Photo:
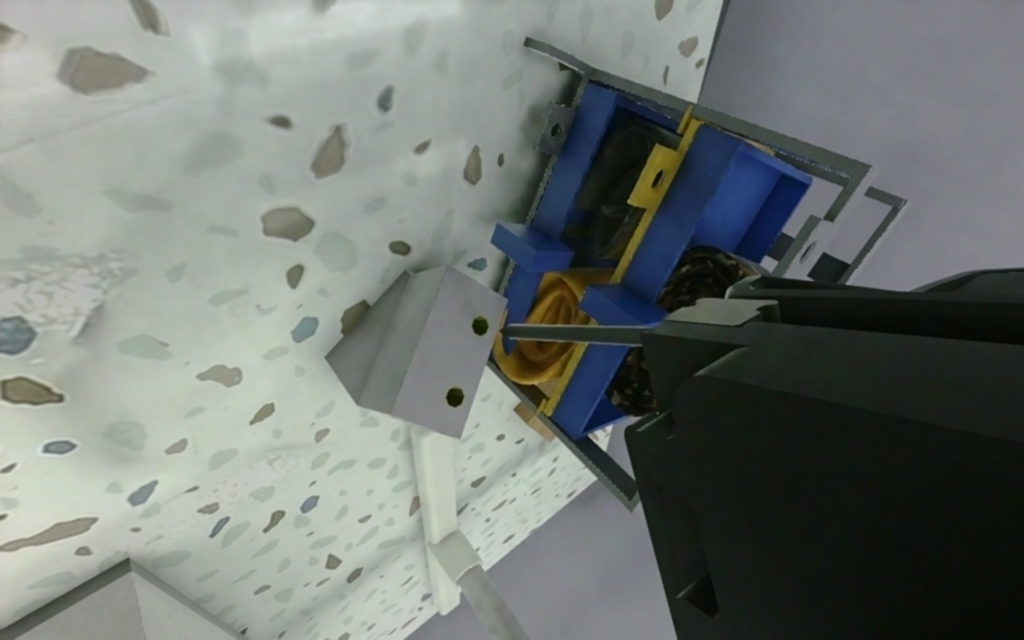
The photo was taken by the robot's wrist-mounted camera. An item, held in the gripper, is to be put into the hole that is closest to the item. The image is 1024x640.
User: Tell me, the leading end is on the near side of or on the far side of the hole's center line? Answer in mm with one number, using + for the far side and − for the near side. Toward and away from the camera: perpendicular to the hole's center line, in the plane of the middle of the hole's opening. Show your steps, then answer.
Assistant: Leading end at (500,331), hole at (480,326)
Gap along the axis ≈ 12.6 mm
Pushed straight in, it lands at (485,331)
Its miss has a component of 4.9 px to the far side
Scale that way ≈ 1.74 px/mm
Offset = 4.9 / 1.74 = 2.8 mm
Answer: 2.8
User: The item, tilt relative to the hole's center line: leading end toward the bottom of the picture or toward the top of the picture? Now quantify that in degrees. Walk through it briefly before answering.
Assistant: Leading end at (500,331)
50 mm back along its center line: (580,334)
If it were straight, that would be at (577,326)
The difference has a component of 7.5 px toward the bottom of the picture
At about 2.65 px/mm, that's 7.5 / 2.65 = 2.8 mm
Its tail end leans asin(2.8 / 50) = 3° that way, so its leading end points toward the top of the picture
Answer: 3° up
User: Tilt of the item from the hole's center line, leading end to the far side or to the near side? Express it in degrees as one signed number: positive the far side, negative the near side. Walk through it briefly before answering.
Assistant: Leading end at (500,331)
50 mm back along its center line: (580,334)
If it were straight, that would be at (577,326)
The difference has a component of 2.2 px to the far side
At about 1.9 px/mm, that's 2.2 / 1.9 = 1.2 mm
Its tail end leans asin(1.2 / 50) = 1° that way, so its leading end points to the near side
Answer: -1
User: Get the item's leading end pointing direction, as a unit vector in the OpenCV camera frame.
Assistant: [-0.62, 0.00, 0.79]
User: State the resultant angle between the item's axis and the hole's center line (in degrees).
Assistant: 4
